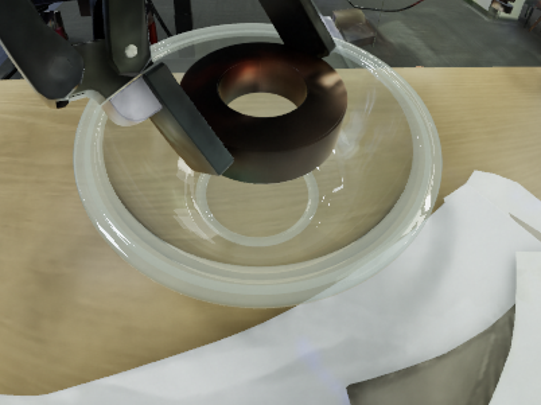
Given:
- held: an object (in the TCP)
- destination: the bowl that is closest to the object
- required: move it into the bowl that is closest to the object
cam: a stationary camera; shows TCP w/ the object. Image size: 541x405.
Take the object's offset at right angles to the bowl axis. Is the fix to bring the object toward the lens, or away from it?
Away from the lens, 15.2 mm.
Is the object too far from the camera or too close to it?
Too close to the camera, by 15.2 mm.
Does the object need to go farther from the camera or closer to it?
Farther from the camera, by 15.2 mm.
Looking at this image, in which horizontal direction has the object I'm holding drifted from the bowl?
To the right.
